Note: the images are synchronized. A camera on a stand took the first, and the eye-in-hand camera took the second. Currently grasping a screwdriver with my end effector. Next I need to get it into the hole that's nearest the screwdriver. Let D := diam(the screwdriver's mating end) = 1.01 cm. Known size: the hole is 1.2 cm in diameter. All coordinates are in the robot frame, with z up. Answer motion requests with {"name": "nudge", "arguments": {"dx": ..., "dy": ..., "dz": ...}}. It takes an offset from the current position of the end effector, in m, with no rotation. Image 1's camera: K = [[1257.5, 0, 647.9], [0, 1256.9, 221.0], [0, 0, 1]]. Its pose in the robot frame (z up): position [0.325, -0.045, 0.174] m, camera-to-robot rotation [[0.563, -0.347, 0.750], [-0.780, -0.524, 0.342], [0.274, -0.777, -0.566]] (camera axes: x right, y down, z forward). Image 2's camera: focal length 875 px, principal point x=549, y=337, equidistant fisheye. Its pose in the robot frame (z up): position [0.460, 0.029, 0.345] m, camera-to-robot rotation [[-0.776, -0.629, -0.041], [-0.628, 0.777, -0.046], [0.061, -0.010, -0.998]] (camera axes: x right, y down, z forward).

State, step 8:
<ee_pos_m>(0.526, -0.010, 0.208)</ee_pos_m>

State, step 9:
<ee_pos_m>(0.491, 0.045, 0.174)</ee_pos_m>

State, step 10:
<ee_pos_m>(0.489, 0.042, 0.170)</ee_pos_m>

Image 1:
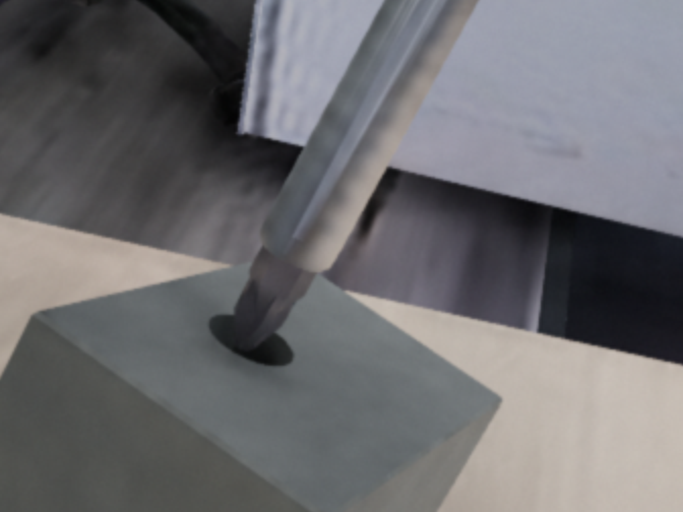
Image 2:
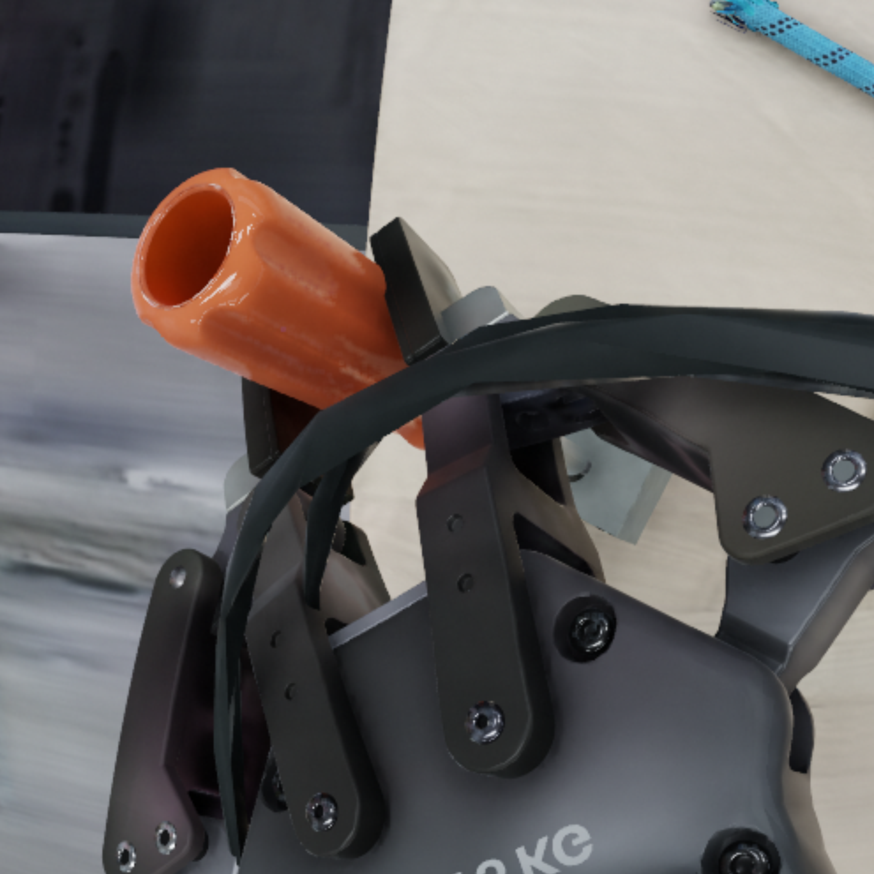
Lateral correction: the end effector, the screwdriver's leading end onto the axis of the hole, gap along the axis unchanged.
{"name": "nudge", "arguments": {"dx": 0.005, "dy": 0.003, "dz": -0.002}}
